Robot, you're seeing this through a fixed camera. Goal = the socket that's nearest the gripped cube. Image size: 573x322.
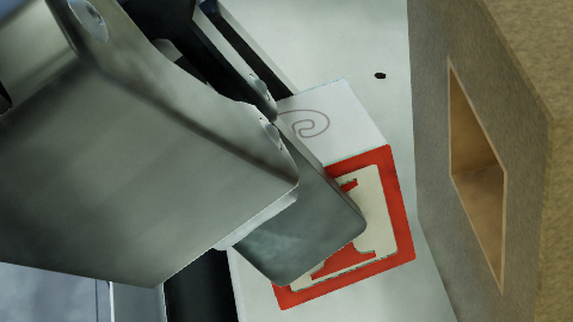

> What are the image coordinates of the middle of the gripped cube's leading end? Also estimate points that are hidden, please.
(380, 164)
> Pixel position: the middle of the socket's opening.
(474, 174)
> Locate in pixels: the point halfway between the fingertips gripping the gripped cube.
(299, 189)
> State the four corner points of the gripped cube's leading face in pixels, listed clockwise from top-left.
(345, 75), (390, 142), (417, 258), (372, 182)
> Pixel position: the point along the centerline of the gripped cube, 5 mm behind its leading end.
(358, 172)
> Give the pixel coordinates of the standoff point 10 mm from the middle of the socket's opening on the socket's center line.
(425, 185)
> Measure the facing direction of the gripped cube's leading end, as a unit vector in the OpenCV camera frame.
[0.93, -0.32, 0.19]
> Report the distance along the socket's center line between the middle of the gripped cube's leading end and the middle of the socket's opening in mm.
15.6 mm
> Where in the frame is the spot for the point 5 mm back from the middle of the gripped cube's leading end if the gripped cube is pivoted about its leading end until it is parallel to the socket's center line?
(357, 169)
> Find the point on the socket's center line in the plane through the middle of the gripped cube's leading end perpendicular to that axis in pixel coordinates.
(397, 192)
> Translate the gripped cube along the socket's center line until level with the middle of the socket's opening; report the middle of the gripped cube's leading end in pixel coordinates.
(451, 148)
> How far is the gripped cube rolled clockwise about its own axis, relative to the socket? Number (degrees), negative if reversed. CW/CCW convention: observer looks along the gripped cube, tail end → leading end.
-10.4
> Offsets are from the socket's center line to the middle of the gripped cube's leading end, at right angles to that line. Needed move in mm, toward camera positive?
15.6 mm
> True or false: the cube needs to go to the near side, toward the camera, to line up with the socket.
True
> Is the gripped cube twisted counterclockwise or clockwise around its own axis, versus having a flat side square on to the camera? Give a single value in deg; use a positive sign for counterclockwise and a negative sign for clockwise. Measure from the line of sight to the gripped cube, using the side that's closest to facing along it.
-35.9
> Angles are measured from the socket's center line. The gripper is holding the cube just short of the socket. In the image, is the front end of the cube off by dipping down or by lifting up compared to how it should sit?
up
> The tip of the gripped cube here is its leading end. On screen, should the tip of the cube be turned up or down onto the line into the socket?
down
